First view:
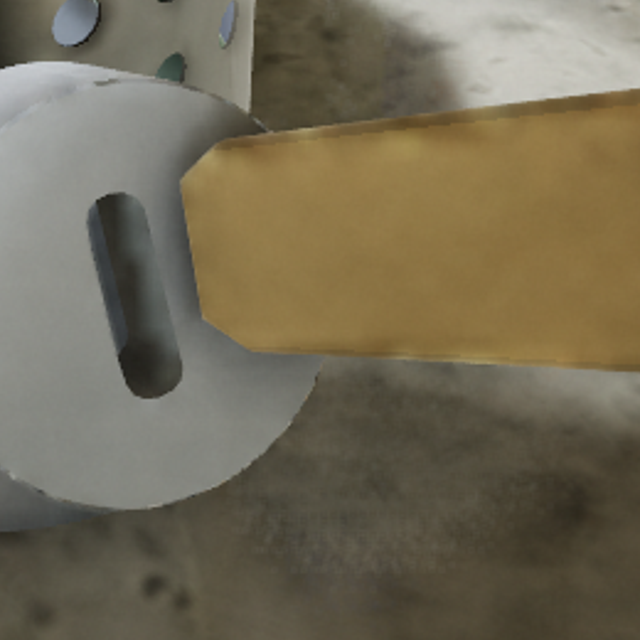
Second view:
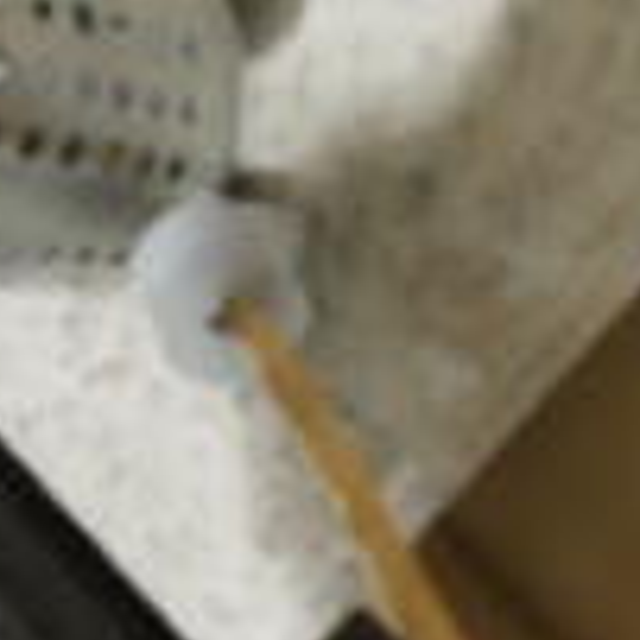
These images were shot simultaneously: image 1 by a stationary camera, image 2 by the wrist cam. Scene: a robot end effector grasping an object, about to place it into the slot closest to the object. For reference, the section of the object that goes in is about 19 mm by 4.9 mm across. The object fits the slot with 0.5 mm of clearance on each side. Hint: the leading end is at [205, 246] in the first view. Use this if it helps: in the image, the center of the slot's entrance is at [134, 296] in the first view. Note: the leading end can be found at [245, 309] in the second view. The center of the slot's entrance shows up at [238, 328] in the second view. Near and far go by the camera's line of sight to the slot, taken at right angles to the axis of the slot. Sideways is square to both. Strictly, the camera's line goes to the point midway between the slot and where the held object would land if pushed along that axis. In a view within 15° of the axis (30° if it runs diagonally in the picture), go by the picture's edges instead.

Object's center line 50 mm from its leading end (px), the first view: [520, 229]
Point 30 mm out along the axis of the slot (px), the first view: [258, 365]
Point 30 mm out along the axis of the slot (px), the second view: [277, 405]
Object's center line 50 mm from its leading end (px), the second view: [301, 416]
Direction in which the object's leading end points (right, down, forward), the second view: [-0.35, -0.66, 0.67]
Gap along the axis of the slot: 1.9 mm
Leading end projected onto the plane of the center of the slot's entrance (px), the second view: [242, 304]
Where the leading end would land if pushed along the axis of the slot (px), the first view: [198, 243]
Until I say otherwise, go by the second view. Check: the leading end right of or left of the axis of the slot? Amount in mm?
Right, 4.0 mm
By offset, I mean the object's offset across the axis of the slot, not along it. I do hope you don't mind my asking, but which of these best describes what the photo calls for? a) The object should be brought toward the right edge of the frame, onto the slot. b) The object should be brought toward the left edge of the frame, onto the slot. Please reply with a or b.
b
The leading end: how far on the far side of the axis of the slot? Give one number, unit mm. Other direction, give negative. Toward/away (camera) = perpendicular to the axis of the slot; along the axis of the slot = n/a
-6.8
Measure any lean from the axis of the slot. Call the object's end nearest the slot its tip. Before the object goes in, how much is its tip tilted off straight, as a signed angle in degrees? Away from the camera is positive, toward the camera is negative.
+11°
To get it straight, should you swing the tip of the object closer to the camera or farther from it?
closer
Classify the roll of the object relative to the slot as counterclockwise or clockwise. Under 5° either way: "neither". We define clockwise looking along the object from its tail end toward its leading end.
Clockwise
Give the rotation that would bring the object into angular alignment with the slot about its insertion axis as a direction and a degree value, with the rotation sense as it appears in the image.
anticlockwise 8 deg
